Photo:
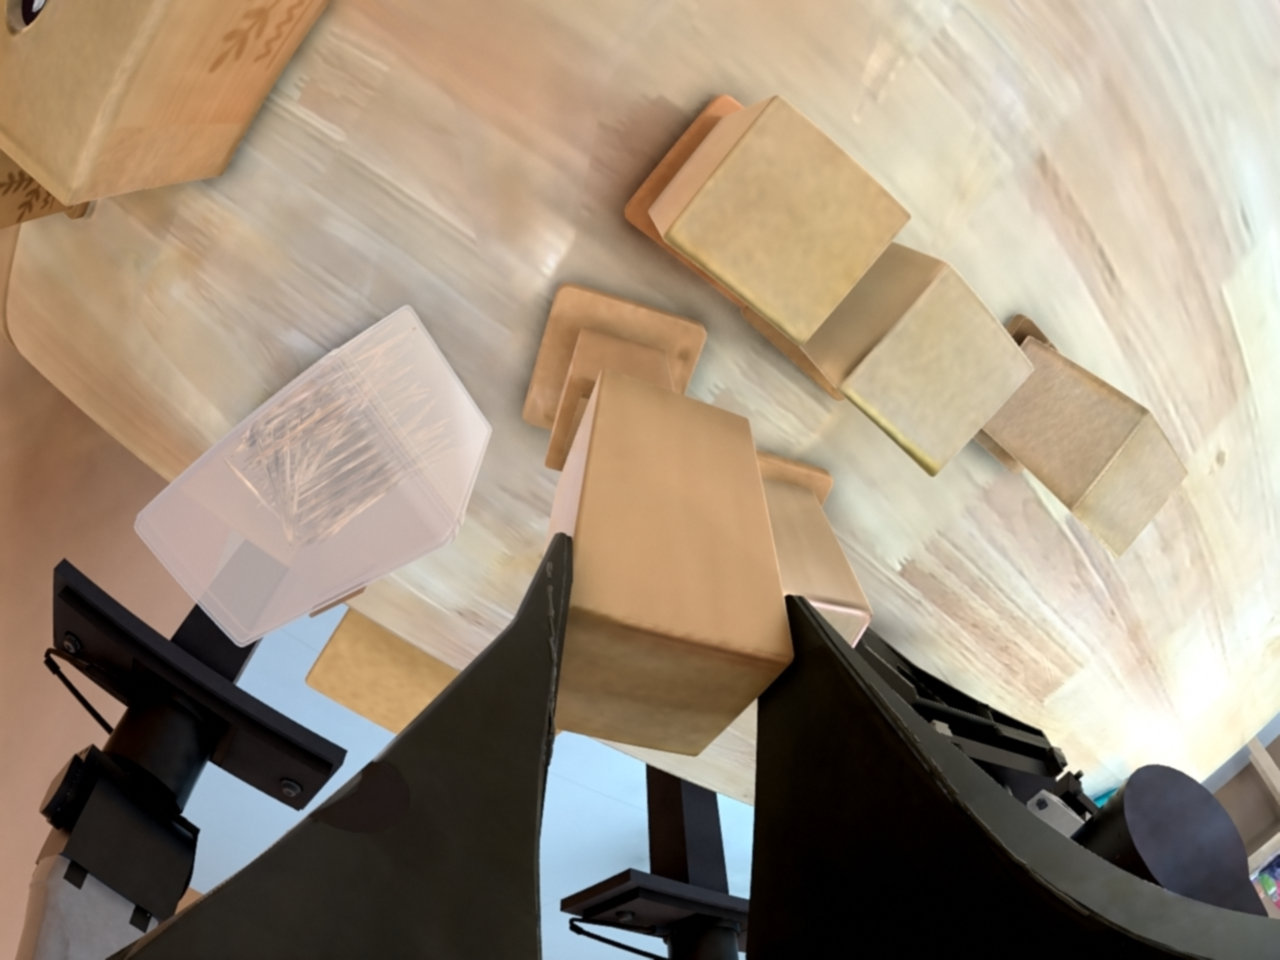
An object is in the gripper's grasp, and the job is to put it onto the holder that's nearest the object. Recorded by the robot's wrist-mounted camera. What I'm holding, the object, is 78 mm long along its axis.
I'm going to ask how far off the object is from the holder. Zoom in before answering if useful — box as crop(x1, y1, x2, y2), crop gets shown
crop(460, 250, 950, 740)
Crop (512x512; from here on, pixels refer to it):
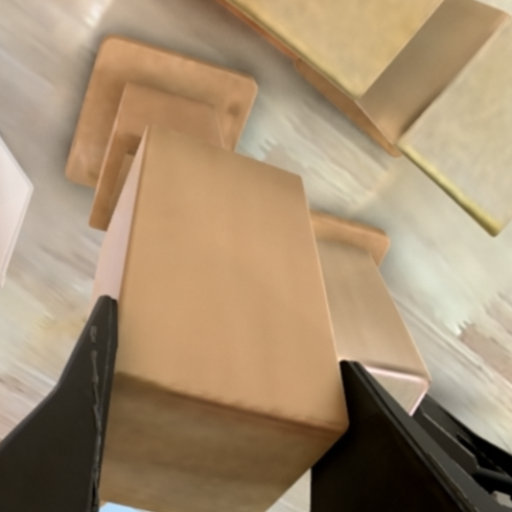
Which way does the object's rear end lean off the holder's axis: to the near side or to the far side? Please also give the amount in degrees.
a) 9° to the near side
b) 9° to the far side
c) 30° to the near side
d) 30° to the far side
b
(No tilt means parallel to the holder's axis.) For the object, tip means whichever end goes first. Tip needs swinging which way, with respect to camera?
Away from the camera.
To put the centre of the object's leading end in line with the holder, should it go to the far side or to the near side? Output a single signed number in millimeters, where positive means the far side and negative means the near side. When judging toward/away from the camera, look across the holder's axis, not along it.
-2.5
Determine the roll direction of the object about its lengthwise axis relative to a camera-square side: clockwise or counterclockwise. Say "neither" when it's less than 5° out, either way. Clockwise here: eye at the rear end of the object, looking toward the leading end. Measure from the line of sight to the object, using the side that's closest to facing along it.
Clockwise
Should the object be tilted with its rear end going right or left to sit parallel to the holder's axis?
Right
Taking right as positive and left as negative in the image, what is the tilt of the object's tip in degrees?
3°
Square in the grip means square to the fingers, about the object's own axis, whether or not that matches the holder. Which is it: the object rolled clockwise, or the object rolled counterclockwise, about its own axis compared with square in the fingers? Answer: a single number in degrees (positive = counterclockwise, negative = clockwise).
-2
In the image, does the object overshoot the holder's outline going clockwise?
Yes.
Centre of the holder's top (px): (155, 195)
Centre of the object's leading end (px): (198, 212)
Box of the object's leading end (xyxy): [100, 121, 304, 289]
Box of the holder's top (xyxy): [86, 128, 229, 256]
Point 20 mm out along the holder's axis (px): (154, 230)
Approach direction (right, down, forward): [-0.03, -0.49, 0.87]
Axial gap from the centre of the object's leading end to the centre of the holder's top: 6.3 mm
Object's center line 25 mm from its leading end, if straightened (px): (202, 261)
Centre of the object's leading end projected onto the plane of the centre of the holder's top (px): (197, 202)
